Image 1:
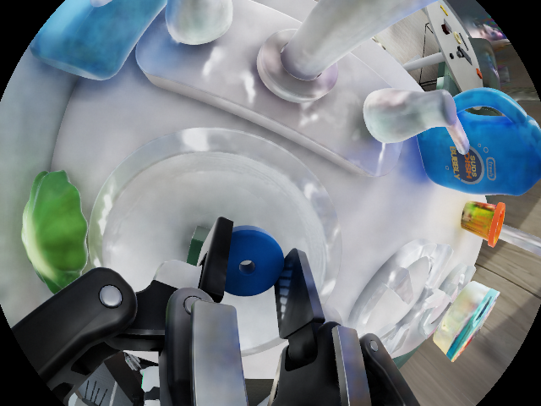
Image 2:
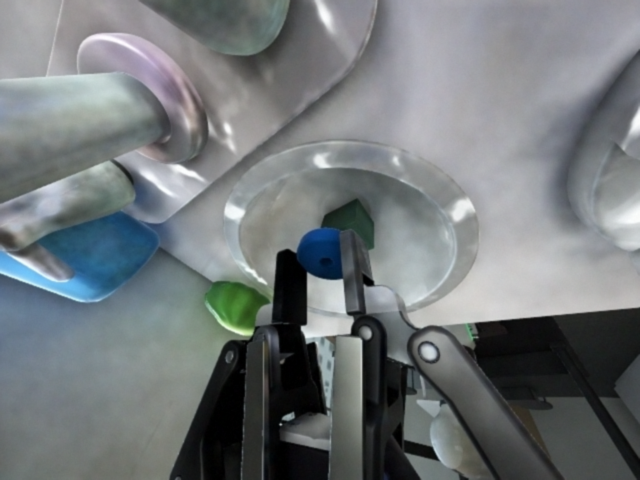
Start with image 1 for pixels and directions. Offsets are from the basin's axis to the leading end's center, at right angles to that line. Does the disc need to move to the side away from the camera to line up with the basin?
Yes
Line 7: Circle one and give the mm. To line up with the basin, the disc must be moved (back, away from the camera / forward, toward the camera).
Back, away from the camera, 19 mm
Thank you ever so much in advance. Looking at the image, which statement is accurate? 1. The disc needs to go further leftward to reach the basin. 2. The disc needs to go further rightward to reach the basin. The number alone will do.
1
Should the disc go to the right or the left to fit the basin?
It should go to the left.
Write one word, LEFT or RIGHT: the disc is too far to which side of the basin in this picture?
RIGHT
